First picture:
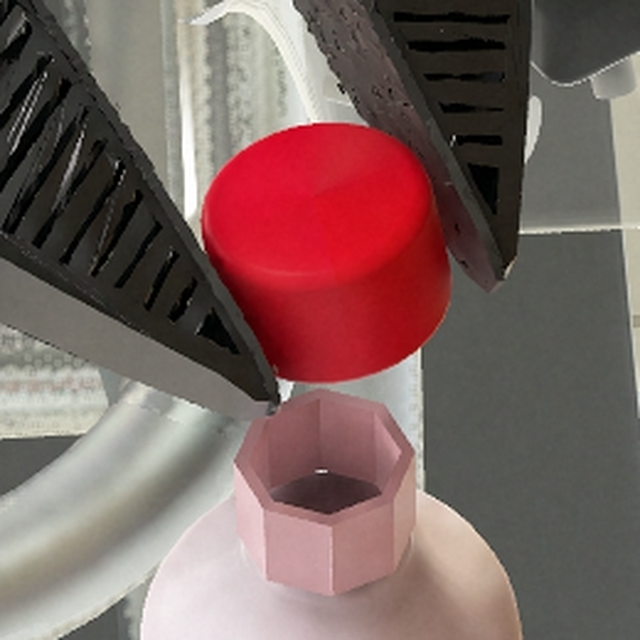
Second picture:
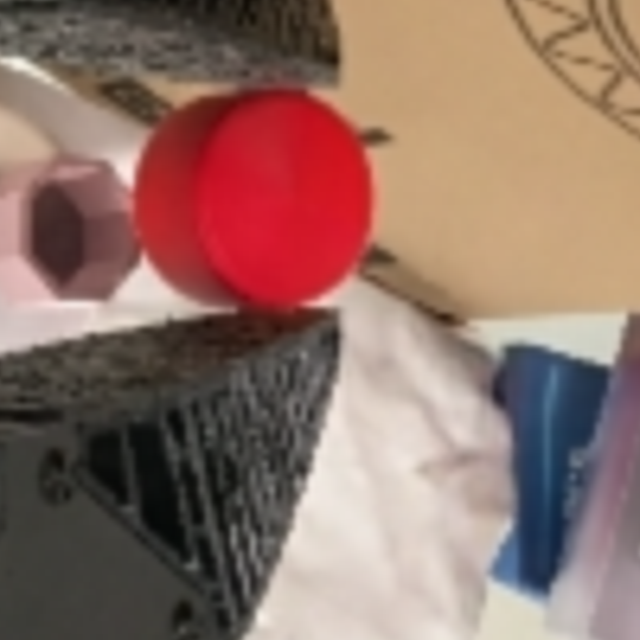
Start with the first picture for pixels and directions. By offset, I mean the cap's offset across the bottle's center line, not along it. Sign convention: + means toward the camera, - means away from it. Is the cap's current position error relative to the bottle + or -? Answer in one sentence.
The error is +.

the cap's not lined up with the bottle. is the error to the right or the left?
to the right

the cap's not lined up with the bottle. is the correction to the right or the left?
to the left

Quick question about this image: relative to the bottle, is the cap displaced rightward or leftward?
It's displaced rightward.

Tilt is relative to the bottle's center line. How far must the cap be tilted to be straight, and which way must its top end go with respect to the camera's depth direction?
3 degrees, top end toward the camera

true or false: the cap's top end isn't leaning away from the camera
false

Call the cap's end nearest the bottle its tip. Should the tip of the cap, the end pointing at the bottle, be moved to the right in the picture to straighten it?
No

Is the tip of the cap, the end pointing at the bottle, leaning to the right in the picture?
Yes

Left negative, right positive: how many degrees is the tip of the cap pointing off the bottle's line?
7°
